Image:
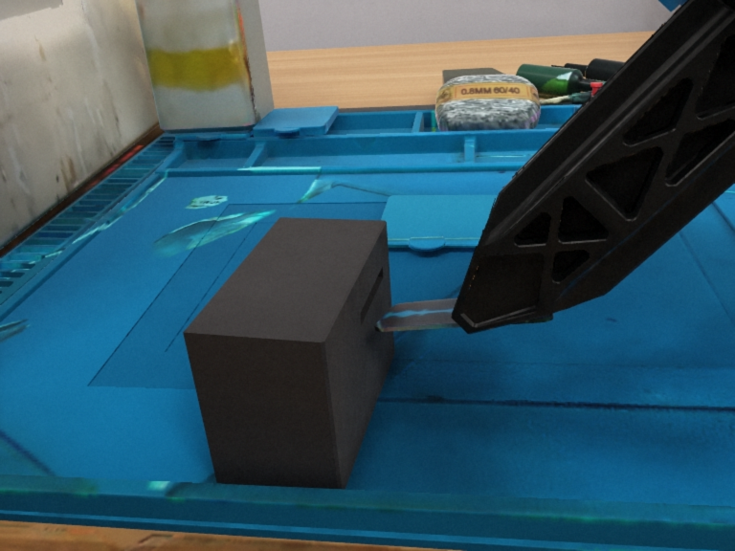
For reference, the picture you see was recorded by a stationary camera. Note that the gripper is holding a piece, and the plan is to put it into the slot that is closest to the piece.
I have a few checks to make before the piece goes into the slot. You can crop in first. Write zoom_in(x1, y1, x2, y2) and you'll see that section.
zoom_in(320, 250, 500, 430)
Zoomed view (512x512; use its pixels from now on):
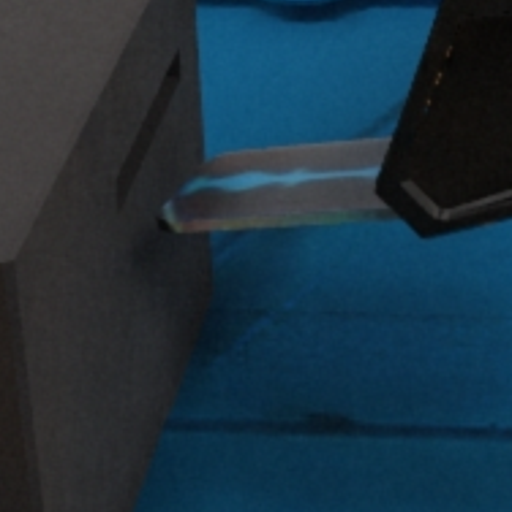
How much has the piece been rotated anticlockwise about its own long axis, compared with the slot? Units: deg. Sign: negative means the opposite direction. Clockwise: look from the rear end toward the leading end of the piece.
-14
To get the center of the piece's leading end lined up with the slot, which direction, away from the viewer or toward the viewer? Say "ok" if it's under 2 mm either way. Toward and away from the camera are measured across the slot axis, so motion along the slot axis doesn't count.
ok
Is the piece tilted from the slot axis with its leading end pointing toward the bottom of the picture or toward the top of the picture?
Down
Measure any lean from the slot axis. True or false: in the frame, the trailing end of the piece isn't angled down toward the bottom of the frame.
True
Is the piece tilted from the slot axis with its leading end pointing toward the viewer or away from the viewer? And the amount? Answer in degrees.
6° away
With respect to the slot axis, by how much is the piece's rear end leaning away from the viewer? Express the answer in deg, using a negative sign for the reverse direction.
-6
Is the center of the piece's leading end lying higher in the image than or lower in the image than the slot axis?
Lower
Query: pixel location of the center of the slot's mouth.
[150, 126]
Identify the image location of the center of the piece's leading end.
[181, 190]
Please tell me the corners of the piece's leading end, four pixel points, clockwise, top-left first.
[210, 153], [212, 163], [148, 232], [146, 220]
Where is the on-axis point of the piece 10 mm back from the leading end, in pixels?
[293, 183]
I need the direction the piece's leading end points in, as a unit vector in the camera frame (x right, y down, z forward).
[-0.94, 0.09, 0.33]
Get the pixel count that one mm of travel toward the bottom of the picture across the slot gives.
11.5
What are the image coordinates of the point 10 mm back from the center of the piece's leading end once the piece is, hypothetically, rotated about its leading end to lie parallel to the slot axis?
[295, 198]
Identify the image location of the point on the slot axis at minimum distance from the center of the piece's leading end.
[184, 128]
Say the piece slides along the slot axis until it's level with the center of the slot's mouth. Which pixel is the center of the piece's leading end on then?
[146, 188]
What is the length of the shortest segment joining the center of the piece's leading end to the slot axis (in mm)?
5.4
